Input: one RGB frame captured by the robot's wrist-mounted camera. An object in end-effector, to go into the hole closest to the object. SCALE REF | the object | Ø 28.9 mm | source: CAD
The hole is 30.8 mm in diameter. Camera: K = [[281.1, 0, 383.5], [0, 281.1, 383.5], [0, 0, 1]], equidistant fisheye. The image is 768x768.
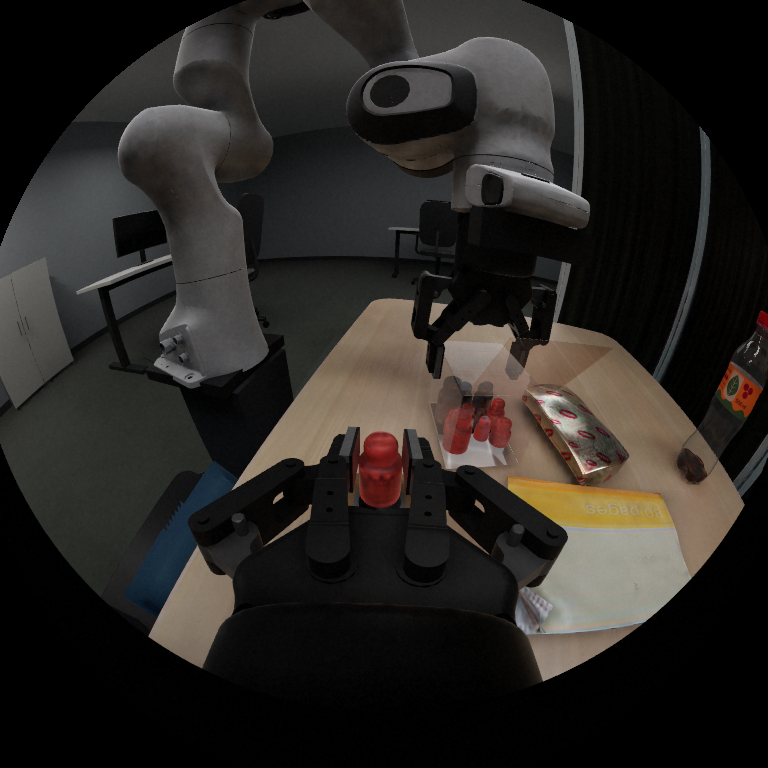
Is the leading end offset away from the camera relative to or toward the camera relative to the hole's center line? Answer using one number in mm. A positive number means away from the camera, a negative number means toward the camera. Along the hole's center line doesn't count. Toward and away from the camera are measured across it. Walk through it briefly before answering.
Leading end at (380, 491), hole at (379, 501)
Gap along the axis ≈ 7.9 mm
Pushed straight in, it lands at (379, 497)
Its miss has a component of 4.0 px away from the camera
Scale that way ≈ 1.12 px/mm
Offset = 4.0 / 1.12 = 3.6 mm
Answer: 3.6
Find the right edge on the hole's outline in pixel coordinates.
(401, 502)
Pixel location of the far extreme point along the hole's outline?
(380, 484)
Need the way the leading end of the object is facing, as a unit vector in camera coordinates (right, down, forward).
[-0.02, 0.84, 0.54]
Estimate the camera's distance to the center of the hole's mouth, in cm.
21.0 cm
